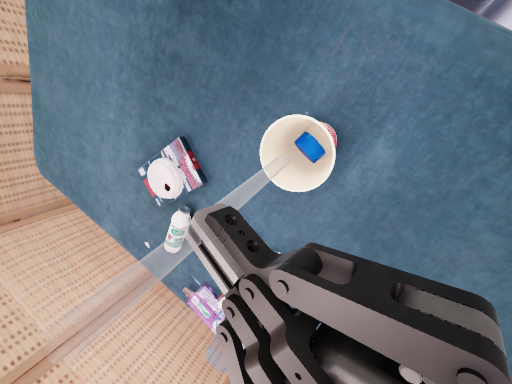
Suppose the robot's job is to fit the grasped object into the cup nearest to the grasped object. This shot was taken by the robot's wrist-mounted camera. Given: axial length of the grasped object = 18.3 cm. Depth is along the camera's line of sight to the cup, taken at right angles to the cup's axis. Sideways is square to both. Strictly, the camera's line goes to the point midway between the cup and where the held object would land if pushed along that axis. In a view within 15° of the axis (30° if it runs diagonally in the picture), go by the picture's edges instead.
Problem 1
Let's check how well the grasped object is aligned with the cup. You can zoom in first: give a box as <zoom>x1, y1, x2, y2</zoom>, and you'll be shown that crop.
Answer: <zoom>220, 90, 360, 230</zoom>
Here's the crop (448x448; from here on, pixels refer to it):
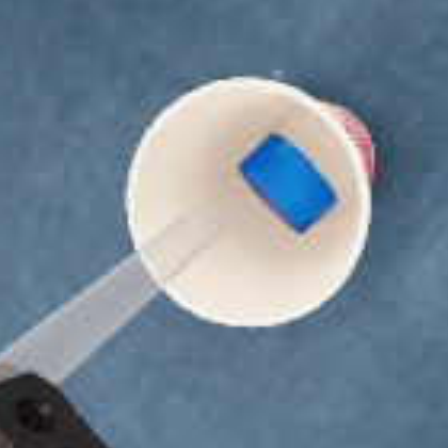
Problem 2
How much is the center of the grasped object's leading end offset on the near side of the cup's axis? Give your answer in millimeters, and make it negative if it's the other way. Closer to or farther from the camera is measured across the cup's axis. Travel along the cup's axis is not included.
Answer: -0.5
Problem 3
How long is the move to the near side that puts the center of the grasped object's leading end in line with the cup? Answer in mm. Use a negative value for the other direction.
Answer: 0.5
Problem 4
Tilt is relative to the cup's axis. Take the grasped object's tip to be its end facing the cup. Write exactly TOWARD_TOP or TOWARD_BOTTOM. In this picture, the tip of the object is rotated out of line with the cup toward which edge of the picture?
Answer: TOWARD_TOP
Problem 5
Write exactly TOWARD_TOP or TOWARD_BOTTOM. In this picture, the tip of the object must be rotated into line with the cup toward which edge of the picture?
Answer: TOWARD_BOTTOM
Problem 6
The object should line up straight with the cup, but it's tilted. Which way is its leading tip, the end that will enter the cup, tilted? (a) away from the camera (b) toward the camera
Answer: b
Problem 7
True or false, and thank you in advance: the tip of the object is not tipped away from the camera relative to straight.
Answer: True
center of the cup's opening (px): (238,209)
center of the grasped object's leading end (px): (204,224)
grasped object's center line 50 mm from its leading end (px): (128,286)
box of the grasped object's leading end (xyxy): [186, 205, 223, 242]
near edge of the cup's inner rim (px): (345,145)
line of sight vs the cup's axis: 19°
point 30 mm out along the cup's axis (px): (208,228)
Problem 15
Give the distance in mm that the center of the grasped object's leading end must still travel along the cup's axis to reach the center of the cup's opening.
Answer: Unclear at this size: about 14 to 39 mm. A closer look would help.
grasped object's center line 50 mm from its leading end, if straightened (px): (132,267)
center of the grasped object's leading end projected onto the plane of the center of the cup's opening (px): (235,206)
